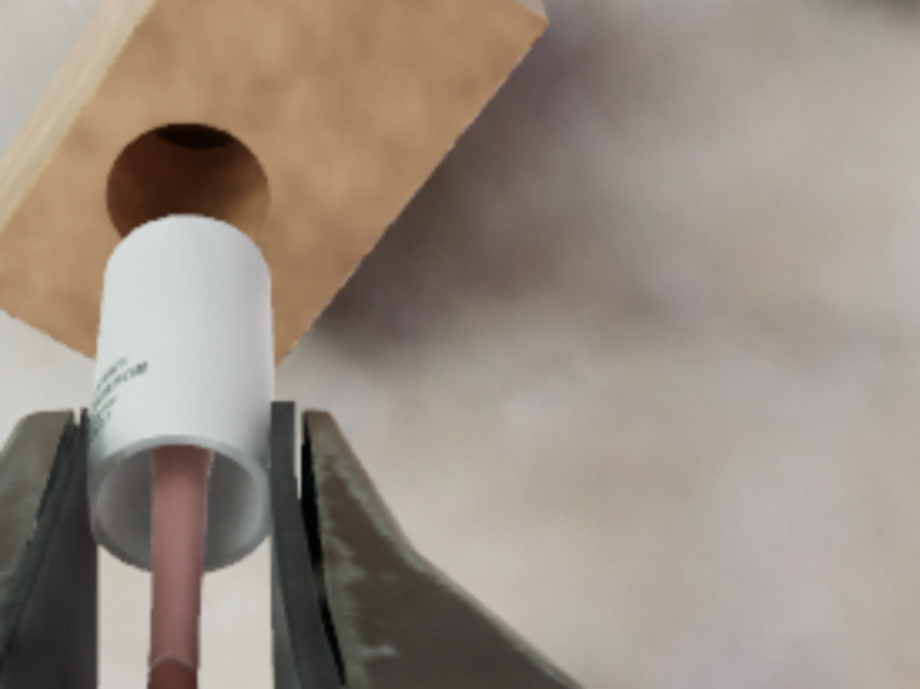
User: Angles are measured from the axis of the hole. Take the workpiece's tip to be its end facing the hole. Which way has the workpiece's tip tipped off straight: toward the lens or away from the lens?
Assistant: Toward the lens, by 6°.
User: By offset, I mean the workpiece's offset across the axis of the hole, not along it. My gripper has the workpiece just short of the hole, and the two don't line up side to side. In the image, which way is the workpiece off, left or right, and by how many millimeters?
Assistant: Right, 0.8 mm
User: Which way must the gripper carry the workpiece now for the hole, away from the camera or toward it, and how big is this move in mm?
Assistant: Away from the camera, 3.6 mm.
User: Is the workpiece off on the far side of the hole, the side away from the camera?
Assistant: No
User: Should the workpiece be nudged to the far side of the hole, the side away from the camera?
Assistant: Yes
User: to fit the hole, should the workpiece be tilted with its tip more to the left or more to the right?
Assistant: right
